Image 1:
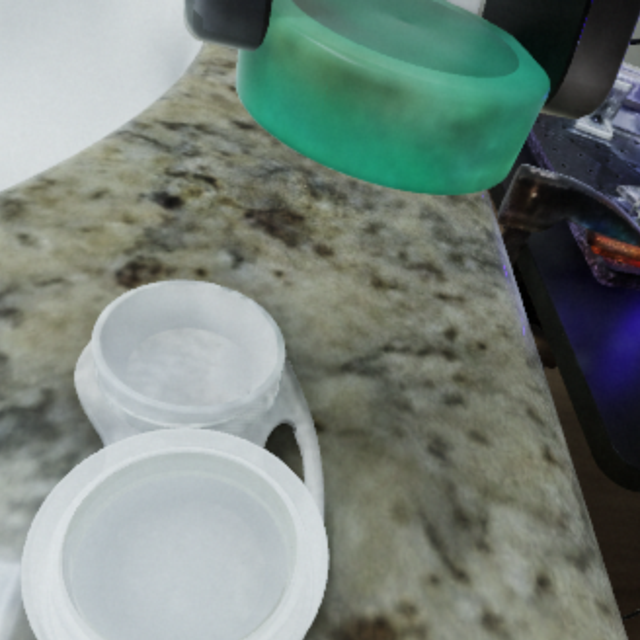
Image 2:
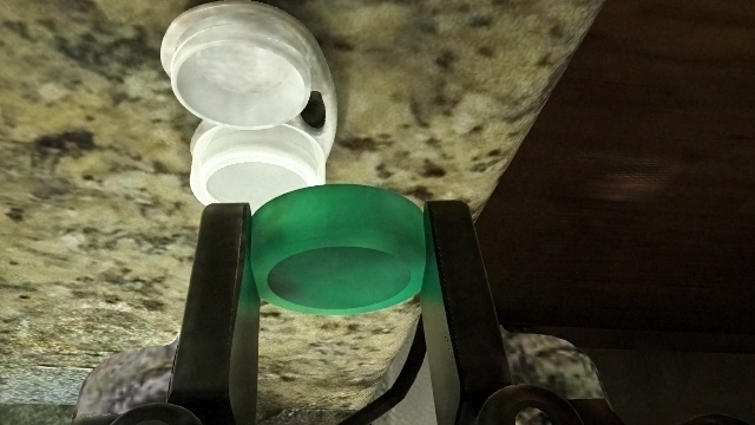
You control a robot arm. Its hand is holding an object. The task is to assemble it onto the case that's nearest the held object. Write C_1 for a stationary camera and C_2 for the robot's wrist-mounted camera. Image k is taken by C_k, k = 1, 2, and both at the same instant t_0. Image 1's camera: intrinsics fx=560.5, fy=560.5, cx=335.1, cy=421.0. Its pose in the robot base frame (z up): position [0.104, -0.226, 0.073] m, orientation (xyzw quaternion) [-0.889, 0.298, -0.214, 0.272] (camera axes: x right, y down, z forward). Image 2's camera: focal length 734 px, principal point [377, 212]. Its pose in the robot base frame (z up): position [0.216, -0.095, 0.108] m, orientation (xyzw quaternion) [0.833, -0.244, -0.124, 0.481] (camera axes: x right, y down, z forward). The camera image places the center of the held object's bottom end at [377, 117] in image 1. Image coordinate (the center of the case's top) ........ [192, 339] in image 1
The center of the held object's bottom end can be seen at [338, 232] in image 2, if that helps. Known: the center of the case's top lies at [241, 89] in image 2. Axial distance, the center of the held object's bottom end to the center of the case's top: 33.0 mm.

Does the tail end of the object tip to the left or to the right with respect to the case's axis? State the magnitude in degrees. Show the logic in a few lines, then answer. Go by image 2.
Leading end at [338, 232]
10 mm back along its center line: [339, 285]
If it were straight, that would be at [338, 285]
The difference has a component of 1.4 px to the right
At about 6.11 px/mm, that's 1.4 / 6.11 = 0.2 mm
Its tail end leans asin(0.2 / 10) = 1° that way, so its leading end points to the left
Final answer: Right, 1 degree
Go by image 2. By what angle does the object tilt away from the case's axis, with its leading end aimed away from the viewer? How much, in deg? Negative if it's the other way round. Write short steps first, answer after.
If it were straight, the object would be seen about 61° from end-on
It's seen about 60° from end-on
Its tail end leans 61 - 60 = 1° toward the viewer, so its leading end points away from the viewer
Final answer: 1
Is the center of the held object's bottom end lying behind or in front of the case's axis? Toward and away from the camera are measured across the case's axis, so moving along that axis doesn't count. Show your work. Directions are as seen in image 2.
Image 2: leading end at [338, 232], case at [241, 89]
Image 1: leading end at [377, 117], case at [192, 339]
Let g be the gap along the axis, d the offset away from image 2's camera, and s the offset to the right in image 2
s ≈ 18.4 mm
In image 2 it looks 22.1 mm out along the axis: 0.77 g + 0.63 d - 0.05 s = 22.1
In image 1 it looks 25.2 mm out along the axis: 0.72 g - 0.69 d - 0.06 s = 25.2
Solving: g = 33.0 mm, d = -3.7 mm
Final answer: In front
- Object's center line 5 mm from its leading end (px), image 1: [392, 67]
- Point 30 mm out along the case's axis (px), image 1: [200, 126]
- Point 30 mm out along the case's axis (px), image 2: [230, 223]
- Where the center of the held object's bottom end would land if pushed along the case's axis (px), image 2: [337, 82]
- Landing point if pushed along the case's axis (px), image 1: [318, 338]
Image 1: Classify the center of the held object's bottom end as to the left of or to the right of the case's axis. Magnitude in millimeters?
Right, 18.1 mm
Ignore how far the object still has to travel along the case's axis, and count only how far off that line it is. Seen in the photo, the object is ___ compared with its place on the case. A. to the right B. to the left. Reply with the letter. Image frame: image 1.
A
